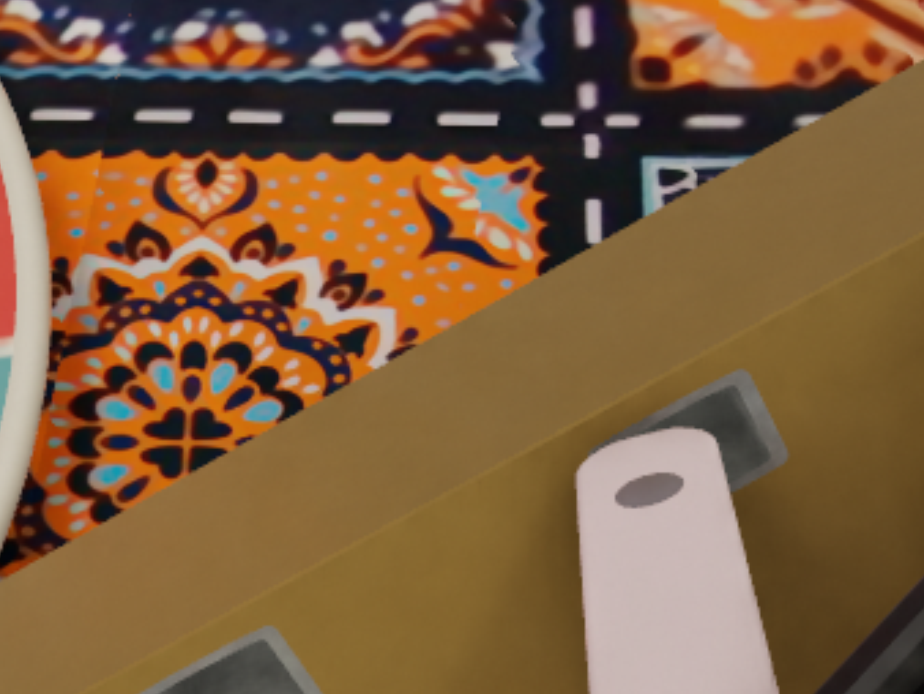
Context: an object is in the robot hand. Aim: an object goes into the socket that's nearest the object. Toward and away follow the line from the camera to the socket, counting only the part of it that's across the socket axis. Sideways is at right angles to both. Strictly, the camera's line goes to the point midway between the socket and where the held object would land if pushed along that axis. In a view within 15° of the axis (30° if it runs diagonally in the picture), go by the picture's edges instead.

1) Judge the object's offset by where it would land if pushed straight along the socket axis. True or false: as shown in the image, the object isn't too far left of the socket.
False

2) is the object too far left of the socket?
yes

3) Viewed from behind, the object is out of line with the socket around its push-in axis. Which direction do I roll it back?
Counterclockwise

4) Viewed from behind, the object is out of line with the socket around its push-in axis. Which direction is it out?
Clockwise

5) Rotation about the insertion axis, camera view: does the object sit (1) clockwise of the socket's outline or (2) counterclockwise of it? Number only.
1

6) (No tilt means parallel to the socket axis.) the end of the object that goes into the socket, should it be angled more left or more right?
left

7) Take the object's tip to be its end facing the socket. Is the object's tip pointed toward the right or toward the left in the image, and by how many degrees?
Toward the right, 7°

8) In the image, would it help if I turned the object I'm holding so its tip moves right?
No
